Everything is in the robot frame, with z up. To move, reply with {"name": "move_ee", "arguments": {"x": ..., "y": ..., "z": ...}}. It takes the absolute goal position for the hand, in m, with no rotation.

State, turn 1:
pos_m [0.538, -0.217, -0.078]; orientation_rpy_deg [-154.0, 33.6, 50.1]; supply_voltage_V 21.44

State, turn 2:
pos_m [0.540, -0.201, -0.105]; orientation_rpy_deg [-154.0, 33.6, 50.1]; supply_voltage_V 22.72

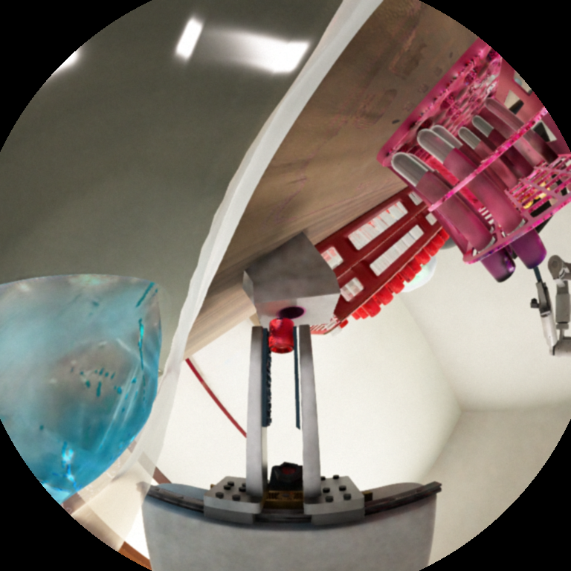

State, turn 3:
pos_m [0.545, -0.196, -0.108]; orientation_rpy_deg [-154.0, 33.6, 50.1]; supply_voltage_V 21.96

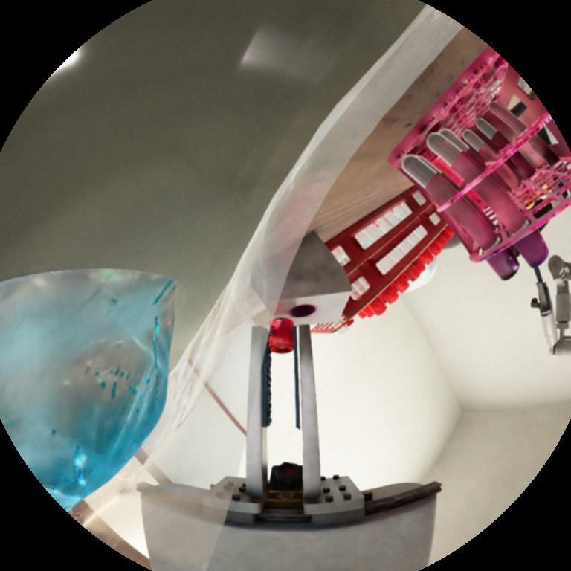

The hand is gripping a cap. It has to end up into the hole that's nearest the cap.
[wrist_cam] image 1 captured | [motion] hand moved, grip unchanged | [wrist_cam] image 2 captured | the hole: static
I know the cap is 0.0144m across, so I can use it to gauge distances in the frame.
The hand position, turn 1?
[0.538, -0.217, -0.078]

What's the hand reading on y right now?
-0.196

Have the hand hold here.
{"name": "move_ee", "arguments": {"x": 0.545, "y": -0.196, "z": -0.108}}
